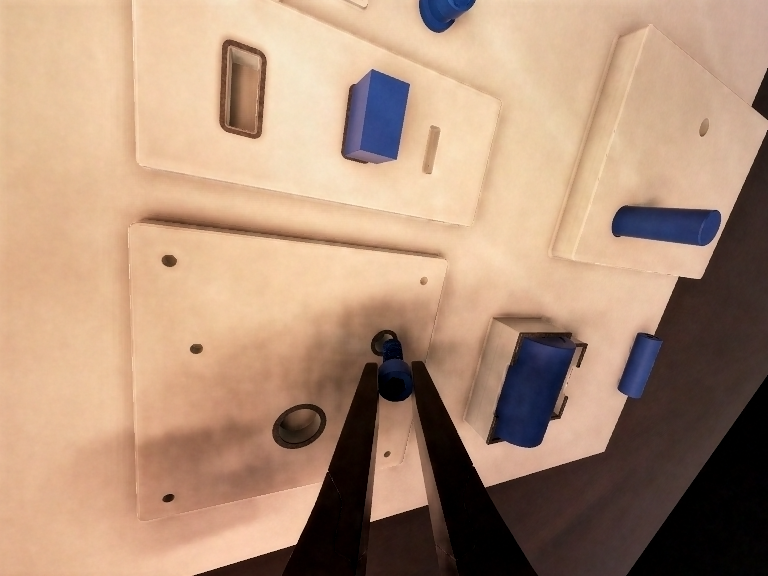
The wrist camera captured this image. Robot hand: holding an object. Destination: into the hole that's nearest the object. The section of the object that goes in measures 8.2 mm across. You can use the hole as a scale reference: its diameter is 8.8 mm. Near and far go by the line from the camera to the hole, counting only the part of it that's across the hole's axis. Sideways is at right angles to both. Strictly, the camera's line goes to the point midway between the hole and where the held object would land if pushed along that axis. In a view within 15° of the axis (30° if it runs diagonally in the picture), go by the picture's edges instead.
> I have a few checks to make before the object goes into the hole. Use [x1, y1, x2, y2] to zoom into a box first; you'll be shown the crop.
[360, 290, 470, 400]
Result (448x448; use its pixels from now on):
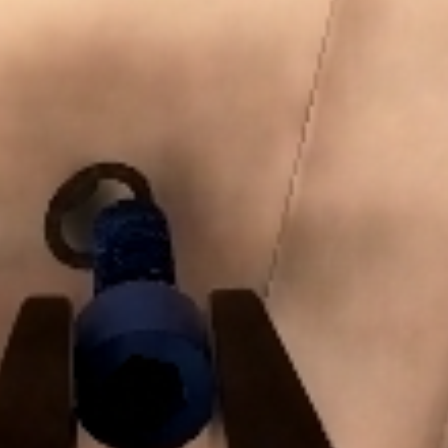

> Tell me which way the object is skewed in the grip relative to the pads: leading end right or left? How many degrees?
1° left

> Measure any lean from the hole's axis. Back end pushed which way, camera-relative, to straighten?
Away from the camera.

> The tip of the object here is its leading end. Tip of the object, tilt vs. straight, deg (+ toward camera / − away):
-14°

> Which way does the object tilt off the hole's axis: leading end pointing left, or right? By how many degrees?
17° right

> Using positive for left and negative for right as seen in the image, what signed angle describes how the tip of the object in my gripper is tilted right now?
-17°

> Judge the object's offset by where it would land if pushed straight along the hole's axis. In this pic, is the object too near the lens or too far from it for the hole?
Too far

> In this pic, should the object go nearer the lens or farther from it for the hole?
Nearer
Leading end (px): (131, 231)
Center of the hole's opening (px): (100, 217)
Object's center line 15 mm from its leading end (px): (138, 311)
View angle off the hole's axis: 37°
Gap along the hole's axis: 2.1 mm
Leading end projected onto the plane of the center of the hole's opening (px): (123, 223)
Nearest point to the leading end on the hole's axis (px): (107, 226)
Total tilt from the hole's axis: 22°
